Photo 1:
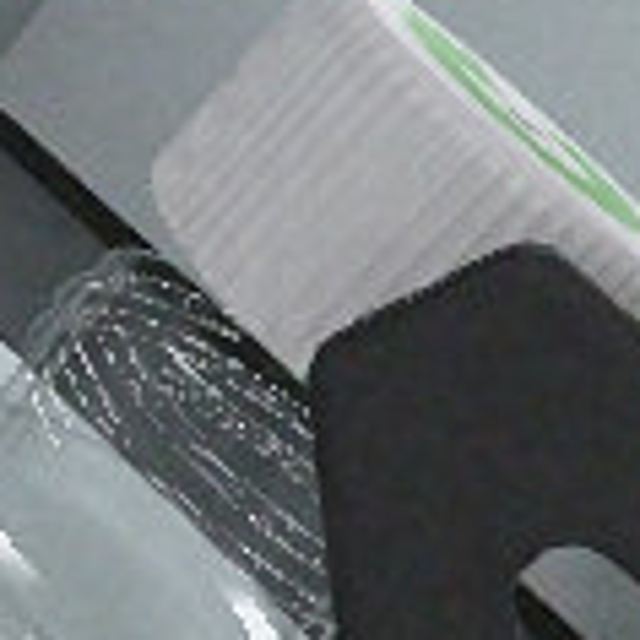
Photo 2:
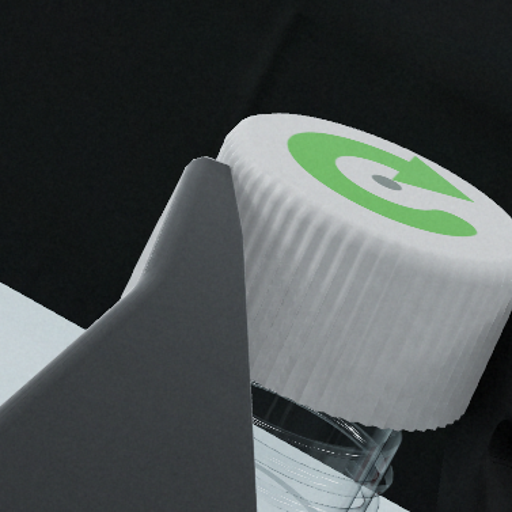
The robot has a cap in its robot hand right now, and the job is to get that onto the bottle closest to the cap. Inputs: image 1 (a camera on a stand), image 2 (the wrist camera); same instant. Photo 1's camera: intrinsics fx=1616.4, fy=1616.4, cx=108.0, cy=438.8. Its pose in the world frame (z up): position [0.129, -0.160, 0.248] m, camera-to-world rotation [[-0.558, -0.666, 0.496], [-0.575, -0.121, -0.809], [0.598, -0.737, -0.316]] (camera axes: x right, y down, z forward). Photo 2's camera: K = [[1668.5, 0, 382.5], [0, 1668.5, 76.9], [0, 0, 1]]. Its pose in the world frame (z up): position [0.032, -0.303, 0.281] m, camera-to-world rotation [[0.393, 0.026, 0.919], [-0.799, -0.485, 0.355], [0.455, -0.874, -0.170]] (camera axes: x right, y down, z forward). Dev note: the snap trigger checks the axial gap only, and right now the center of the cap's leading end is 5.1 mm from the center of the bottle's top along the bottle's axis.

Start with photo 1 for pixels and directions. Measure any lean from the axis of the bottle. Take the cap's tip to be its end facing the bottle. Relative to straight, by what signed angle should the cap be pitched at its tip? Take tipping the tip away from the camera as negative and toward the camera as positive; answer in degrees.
+4°
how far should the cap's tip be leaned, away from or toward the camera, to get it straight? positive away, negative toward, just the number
-4°
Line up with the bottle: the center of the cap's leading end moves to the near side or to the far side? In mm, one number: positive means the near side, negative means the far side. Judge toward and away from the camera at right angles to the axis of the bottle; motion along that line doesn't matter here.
1.5
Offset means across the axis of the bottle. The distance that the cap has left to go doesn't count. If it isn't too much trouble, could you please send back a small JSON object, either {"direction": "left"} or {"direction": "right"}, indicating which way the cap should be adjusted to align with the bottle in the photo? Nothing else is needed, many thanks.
{"direction": "left"}
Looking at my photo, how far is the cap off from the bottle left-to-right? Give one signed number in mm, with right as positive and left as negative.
+0.7 mm
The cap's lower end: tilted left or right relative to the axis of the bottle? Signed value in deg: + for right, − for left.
-3
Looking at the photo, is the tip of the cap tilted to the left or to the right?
To the left.
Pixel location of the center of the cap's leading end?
(338, 322)
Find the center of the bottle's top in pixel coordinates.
(276, 378)
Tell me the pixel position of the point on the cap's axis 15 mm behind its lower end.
(502, 147)
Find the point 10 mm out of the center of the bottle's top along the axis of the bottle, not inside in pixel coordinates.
(376, 259)
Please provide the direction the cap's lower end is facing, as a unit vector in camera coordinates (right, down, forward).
[-0.62, 0.69, 0.38]
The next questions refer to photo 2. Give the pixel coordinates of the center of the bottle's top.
(279, 372)
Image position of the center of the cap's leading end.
(317, 337)
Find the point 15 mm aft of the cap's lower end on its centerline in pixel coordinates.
(378, 201)
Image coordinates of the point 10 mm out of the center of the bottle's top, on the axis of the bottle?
(326, 285)
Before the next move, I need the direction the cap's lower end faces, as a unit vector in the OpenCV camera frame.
[-0.39, 0.89, 0.22]
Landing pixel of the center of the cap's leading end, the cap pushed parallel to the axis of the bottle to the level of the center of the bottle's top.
(293, 382)
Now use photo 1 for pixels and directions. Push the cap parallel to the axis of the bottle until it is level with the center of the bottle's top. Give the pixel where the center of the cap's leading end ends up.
(288, 381)
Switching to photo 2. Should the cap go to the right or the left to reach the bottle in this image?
The left
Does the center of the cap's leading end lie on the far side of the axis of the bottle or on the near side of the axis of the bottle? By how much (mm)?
Near side, 0.5 mm
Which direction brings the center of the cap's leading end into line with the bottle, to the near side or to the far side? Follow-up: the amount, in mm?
Far side, 0.5 mm
